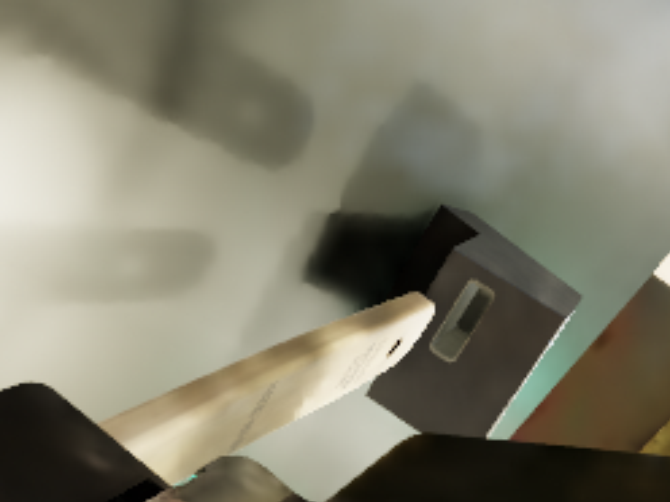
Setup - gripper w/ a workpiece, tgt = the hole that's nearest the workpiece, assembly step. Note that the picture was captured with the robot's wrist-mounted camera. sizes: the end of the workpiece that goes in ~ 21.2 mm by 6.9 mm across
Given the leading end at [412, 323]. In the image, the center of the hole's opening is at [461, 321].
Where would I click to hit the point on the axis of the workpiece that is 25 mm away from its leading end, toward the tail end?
[376, 342]
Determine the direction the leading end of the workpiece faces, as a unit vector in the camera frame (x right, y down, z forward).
[0.47, -0.16, 0.87]
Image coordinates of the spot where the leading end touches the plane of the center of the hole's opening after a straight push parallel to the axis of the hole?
[433, 310]
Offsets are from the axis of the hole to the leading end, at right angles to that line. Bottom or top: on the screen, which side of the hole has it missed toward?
top
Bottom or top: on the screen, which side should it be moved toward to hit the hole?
bottom
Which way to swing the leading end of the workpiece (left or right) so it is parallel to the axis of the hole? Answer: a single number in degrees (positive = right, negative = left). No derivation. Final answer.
-4
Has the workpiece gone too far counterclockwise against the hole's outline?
No
